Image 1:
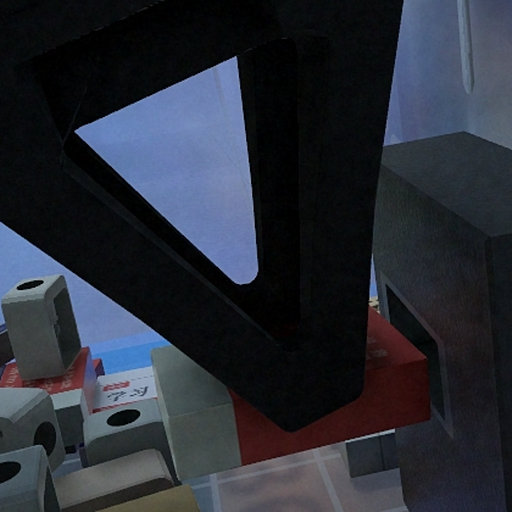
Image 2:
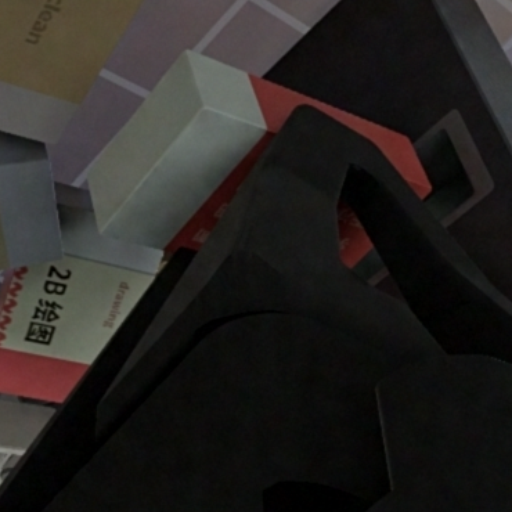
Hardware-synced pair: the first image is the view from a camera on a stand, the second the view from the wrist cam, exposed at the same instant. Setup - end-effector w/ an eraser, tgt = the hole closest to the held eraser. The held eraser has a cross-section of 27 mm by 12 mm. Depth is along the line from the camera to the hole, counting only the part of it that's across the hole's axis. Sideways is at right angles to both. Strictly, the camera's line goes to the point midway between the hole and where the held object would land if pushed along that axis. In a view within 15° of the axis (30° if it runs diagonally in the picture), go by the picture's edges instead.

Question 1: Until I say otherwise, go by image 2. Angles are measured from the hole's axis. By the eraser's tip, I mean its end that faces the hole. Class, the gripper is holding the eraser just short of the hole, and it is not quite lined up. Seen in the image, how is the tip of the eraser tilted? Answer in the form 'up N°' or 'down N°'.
up 7°

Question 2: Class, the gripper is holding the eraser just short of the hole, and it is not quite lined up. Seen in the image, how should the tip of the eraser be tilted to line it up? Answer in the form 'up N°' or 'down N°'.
down 7°

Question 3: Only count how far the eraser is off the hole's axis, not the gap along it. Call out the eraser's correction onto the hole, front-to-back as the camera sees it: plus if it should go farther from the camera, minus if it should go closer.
-1 mm

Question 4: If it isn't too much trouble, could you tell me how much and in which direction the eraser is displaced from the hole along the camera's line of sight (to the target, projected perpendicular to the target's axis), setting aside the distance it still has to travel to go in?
1 mm away from the camera

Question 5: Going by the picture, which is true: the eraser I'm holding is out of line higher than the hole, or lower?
lower

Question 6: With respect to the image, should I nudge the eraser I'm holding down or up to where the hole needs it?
up

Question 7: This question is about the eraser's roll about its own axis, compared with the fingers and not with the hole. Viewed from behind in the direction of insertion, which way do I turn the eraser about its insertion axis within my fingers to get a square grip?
Anticlockwise

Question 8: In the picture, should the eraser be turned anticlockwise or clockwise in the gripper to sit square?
anticlockwise
